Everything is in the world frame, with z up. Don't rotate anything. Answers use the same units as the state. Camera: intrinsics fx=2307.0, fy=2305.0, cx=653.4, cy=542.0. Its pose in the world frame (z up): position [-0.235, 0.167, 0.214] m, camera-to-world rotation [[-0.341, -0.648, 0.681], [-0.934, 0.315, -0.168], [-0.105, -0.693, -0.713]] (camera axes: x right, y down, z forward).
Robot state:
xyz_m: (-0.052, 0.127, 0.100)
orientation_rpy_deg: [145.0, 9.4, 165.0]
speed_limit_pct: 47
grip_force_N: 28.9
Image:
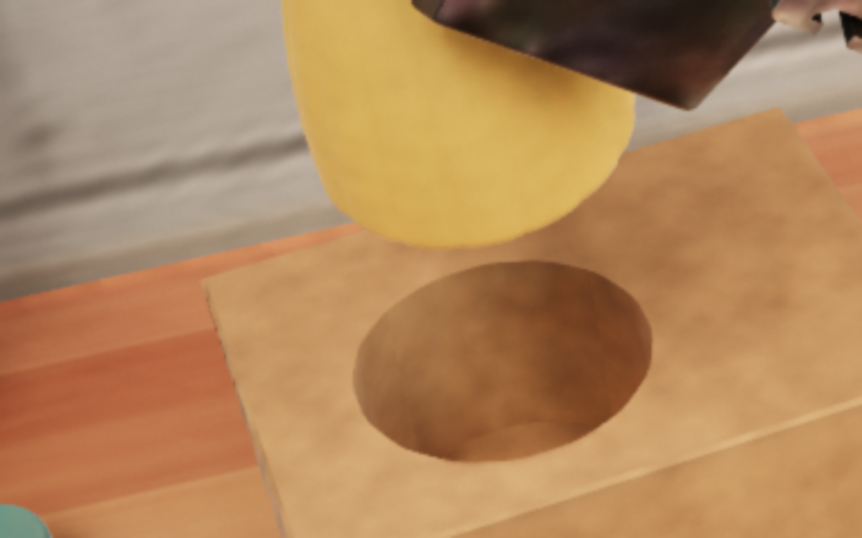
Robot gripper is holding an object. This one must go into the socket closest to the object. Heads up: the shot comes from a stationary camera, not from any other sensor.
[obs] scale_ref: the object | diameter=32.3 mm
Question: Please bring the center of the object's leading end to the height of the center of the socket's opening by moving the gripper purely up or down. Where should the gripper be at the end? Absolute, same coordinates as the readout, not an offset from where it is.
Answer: (-0.052, 0.127, 0.068)
